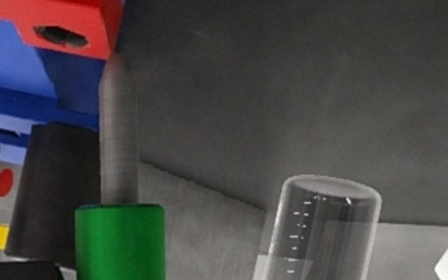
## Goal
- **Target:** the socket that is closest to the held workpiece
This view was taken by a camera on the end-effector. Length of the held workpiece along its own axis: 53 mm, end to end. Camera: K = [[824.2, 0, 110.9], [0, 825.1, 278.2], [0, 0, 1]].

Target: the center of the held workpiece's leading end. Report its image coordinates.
(117, 54)

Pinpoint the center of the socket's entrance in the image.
(61, 37)

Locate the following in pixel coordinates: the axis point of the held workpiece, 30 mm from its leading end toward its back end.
(121, 243)

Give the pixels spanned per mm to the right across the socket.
6.1

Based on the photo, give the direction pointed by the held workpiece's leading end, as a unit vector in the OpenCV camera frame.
[-0.02, -1.00, -0.03]

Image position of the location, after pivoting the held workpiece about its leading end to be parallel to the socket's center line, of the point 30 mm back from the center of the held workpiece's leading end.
(76, 238)

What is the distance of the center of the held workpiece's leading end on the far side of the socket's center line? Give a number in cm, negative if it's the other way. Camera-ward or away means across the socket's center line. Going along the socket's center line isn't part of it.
-0.68

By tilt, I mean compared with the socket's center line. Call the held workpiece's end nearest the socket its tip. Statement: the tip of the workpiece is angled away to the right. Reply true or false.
false

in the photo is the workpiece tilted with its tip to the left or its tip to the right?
left

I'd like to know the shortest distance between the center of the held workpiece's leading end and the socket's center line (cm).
1.16 cm
